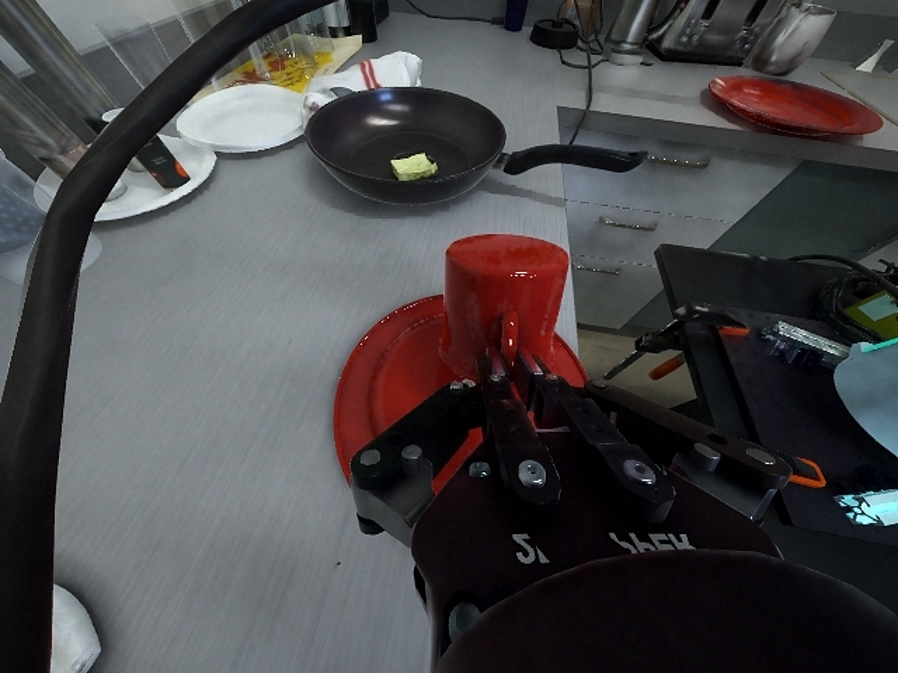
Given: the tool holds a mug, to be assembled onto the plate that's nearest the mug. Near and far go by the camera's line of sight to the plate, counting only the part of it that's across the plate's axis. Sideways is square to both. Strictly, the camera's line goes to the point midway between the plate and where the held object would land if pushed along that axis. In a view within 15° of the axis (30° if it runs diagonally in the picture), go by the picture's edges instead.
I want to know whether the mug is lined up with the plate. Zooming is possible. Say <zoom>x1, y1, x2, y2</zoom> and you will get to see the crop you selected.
<zoom>320, 200, 650, 530</zoom>
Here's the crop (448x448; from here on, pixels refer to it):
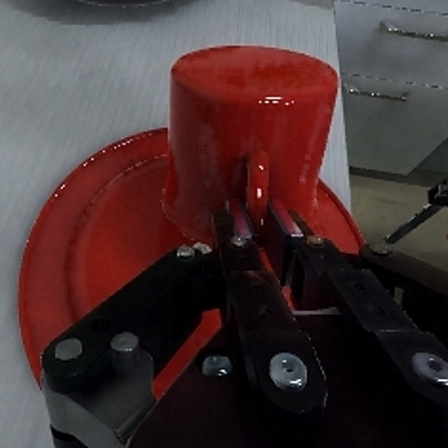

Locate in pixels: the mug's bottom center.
(237, 200)

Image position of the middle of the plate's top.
(203, 256)

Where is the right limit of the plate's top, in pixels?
(305, 296)

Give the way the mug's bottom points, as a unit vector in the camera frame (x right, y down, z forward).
[0.00, 0.82, 0.57]

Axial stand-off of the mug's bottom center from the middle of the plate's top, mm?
Hard to tell at this size: probably 26 to 52 mm. A closer look would help.

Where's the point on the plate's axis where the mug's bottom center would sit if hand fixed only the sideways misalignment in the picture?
(211, 229)

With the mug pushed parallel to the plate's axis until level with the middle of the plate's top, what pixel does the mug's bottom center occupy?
(225, 230)

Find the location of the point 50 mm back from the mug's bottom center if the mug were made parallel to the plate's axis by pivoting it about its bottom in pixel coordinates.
(256, 152)

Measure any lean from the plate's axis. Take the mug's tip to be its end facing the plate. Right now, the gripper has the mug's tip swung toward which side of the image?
Right

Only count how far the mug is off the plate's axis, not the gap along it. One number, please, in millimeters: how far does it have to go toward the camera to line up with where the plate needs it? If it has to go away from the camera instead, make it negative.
+24.1 mm

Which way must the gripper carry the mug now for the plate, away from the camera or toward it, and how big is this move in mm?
Toward the camera, 24.1 mm.

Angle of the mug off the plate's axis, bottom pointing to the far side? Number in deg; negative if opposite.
-22.8
